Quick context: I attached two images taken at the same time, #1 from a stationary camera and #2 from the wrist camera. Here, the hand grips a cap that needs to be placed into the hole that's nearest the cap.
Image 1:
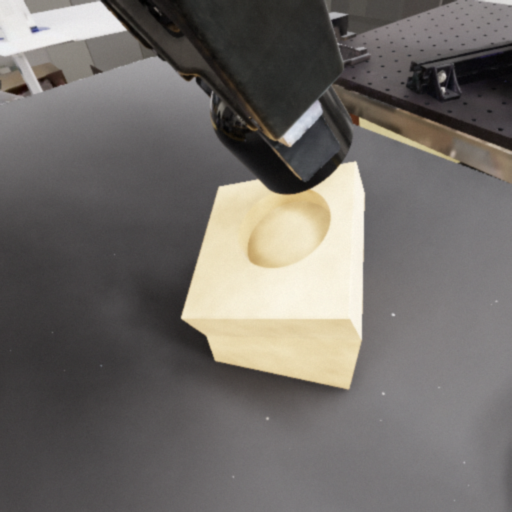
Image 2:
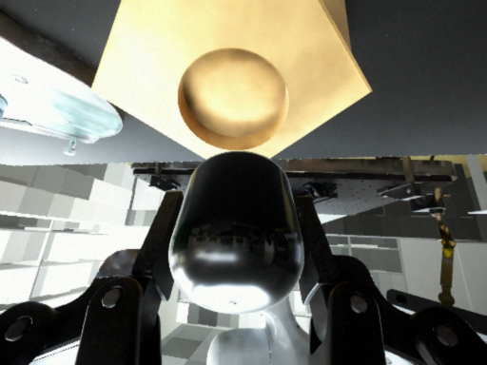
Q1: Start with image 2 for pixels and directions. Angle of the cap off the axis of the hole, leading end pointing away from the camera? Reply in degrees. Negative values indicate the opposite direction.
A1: 13
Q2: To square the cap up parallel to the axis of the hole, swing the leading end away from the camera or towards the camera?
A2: towards
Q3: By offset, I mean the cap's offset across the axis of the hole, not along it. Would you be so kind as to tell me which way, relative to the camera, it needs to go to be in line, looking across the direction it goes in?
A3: Toward the camera
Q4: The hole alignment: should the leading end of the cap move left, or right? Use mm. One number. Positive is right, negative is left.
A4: -5.5
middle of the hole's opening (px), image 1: [282, 225]
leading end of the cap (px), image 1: [302, 148]
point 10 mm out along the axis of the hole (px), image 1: [275, 214]
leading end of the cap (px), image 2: [239, 194]
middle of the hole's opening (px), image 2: [233, 110]
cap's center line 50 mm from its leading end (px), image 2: [235, 295]
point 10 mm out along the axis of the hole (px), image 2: [232, 122]
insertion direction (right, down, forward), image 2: [0.02, -0.79, 0.61]
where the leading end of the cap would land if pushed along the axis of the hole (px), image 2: [240, 153]
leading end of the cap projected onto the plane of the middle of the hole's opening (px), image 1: [318, 188]
